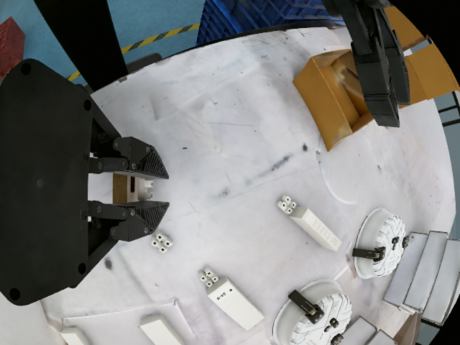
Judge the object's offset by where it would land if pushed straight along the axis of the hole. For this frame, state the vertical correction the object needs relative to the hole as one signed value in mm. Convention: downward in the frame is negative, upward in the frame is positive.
+9.3 mm
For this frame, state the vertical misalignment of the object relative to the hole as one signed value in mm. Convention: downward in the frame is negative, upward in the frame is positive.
-9.3 mm
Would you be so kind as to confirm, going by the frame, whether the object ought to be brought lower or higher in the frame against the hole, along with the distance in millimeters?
Higher, 9.3 mm
